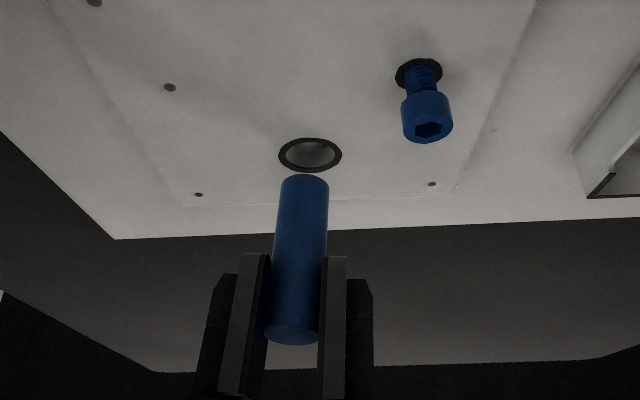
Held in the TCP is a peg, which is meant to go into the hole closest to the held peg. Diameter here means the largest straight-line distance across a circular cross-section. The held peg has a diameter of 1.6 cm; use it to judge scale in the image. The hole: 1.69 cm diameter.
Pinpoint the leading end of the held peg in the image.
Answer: (305,187)
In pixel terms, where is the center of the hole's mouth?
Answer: (310,156)
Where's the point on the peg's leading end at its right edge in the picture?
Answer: (329,189)
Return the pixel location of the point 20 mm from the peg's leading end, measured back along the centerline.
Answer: (300,240)
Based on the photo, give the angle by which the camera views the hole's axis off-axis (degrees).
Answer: 57
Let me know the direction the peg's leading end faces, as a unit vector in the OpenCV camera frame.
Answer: [0.06, -0.81, 0.58]
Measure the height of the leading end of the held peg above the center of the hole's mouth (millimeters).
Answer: 13.4
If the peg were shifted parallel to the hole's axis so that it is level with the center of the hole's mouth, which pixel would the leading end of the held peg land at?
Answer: (304,153)
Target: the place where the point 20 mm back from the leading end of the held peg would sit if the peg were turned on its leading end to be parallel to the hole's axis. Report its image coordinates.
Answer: (306,244)
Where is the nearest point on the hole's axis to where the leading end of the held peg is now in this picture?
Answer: (311,190)
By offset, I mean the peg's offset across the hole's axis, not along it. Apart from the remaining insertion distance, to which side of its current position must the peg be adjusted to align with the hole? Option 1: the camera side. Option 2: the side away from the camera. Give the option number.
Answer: 2
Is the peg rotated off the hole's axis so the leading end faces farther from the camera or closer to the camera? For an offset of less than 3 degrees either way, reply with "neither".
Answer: Farther
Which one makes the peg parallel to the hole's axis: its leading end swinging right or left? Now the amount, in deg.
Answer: 5 degrees left
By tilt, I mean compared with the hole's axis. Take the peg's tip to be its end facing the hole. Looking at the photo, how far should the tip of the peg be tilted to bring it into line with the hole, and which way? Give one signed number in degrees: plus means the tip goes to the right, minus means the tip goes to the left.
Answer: -5°
